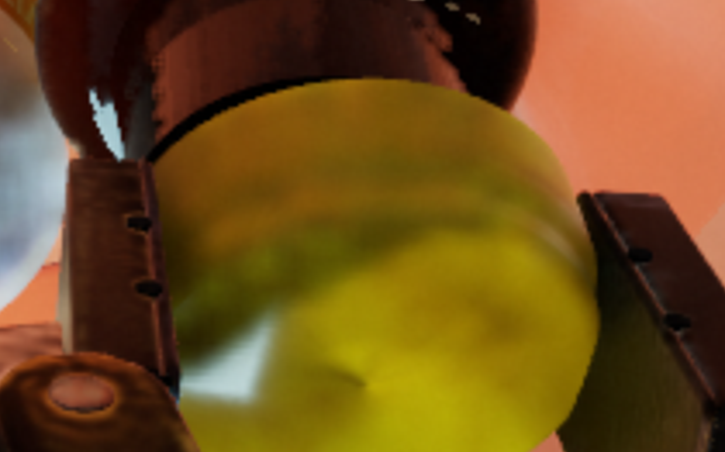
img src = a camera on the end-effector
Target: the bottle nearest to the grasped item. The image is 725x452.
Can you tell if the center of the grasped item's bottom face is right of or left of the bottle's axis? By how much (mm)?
2.8 mm right

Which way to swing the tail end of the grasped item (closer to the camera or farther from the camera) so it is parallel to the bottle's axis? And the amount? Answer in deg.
4° closer

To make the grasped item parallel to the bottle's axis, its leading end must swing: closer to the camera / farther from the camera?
farther

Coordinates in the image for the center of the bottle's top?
(307, 220)

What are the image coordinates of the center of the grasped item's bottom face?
(344, 246)

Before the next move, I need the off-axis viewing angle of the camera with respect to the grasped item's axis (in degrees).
48

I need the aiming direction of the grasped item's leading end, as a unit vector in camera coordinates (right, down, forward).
[0.03, -0.69, 0.72]

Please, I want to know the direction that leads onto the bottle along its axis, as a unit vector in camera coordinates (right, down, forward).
[0.04, -0.64, 0.77]

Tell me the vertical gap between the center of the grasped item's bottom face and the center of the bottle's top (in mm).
3.2

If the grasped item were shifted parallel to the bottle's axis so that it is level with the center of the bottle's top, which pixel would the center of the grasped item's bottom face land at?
(340, 222)
